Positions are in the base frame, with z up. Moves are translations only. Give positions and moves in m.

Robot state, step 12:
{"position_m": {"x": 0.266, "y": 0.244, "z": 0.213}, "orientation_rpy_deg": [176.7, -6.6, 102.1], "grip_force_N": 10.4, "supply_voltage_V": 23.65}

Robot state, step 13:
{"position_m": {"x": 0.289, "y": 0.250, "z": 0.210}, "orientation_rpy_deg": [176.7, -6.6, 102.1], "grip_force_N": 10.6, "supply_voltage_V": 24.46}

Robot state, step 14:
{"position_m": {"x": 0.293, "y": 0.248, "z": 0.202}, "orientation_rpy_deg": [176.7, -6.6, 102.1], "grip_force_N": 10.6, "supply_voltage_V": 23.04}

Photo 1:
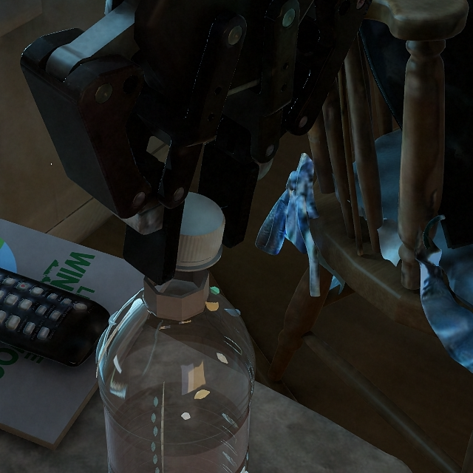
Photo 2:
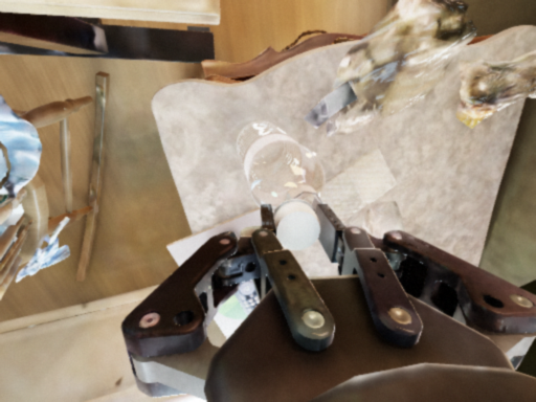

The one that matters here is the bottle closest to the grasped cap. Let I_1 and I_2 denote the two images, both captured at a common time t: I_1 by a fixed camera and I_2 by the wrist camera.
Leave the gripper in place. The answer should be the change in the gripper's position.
{"x": 0.000, "y": 0.000, "z": 0.000}
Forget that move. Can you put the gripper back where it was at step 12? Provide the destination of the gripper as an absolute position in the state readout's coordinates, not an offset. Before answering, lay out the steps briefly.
Now at {"x": 0.293, "y": 0.248, "z": 0.202}
Move by {"x": -0.027, "y": -0.004, "z": 0.011}
x: 0.293 - 0.027 = 0.266
y: 0.248 - 0.004 = 0.244
z: 0.202 + 0.011 = 0.213
So: {"x": 0.266, "y": 0.244, "z": 0.213}
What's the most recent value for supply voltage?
23.04 V
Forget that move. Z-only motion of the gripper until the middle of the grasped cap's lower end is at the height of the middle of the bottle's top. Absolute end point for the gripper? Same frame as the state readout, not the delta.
{"x": 0.293, "y": 0.248, "z": 0.197}
